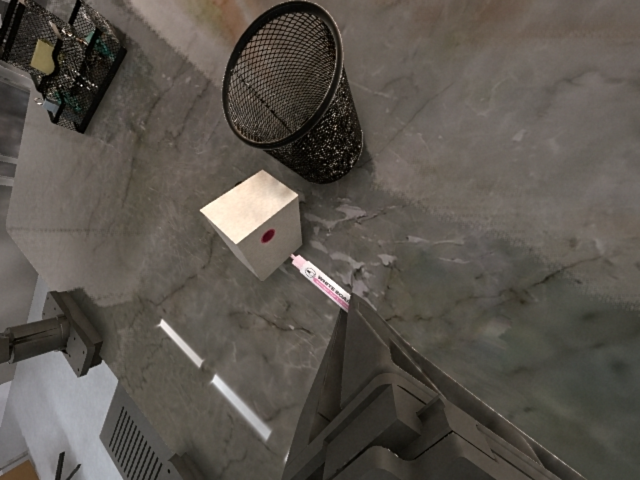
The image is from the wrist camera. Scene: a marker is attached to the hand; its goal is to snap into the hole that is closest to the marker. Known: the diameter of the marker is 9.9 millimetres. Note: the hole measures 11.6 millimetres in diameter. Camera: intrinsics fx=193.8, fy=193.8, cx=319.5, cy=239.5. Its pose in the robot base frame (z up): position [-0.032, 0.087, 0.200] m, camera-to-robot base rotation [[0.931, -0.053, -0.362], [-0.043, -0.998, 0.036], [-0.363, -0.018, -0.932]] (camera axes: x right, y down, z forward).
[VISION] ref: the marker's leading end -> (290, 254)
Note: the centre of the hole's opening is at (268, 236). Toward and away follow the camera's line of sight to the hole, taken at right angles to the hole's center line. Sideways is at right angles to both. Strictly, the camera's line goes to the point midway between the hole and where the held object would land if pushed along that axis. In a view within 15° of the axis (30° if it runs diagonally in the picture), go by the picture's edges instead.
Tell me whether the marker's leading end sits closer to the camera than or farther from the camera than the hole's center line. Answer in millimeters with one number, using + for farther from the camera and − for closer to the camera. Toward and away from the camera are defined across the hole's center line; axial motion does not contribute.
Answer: -1.6

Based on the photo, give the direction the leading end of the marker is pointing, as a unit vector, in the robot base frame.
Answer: [-0.78, 0.62, 0.02]

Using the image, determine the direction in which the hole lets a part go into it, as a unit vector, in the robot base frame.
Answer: [-0.78, 0.62, 0.00]

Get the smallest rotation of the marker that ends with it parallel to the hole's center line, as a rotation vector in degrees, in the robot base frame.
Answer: [-1, -1, 0]
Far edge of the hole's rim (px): (271, 238)
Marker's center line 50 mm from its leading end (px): (343, 299)
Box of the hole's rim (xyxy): [262, 230, 273, 242]
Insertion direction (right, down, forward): [-0.76, -0.58, 0.31]
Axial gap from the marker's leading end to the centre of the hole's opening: 25.2 mm
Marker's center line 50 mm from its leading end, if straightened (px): (342, 299)
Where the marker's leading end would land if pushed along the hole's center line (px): (267, 235)
